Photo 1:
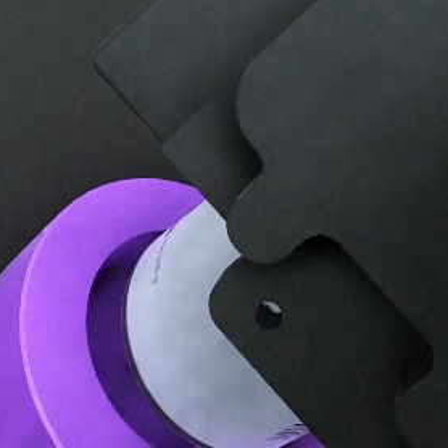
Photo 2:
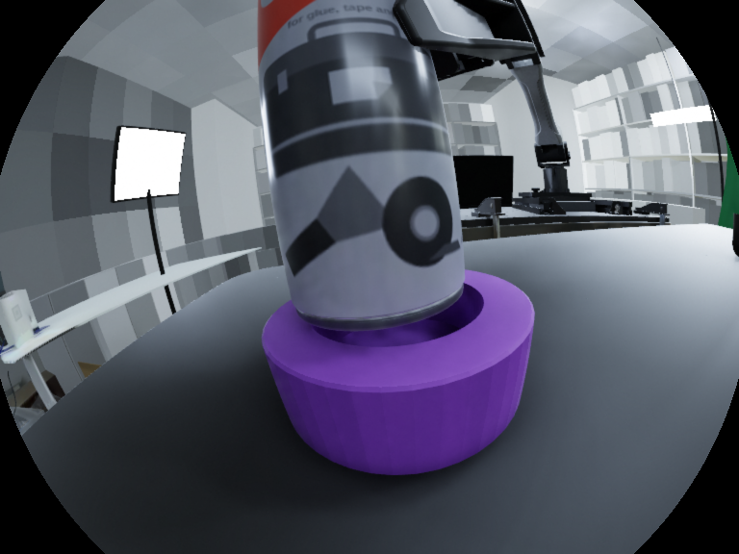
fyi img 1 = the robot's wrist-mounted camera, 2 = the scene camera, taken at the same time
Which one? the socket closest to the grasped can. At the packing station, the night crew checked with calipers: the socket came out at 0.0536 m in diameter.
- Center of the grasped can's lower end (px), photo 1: [218, 338]
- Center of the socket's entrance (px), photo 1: [193, 338]
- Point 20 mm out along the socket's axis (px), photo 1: [244, 301]
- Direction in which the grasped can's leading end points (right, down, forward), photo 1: [-0.61, 0.57, 0.55]
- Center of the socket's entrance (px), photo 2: [395, 301]
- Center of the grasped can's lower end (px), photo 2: [379, 293]
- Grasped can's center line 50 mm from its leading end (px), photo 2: [354, 129]
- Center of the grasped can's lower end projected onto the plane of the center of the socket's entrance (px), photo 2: [380, 302]
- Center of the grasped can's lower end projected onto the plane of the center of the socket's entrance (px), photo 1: [211, 343]
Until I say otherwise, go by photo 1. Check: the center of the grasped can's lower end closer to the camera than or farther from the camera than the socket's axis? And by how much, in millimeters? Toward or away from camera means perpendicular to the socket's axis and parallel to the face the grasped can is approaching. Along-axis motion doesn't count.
Farther, 4 mm
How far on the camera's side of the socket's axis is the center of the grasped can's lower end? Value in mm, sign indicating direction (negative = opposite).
-4
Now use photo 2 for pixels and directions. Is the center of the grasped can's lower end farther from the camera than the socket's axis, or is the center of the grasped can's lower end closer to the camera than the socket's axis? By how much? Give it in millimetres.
Farther, 1 mm
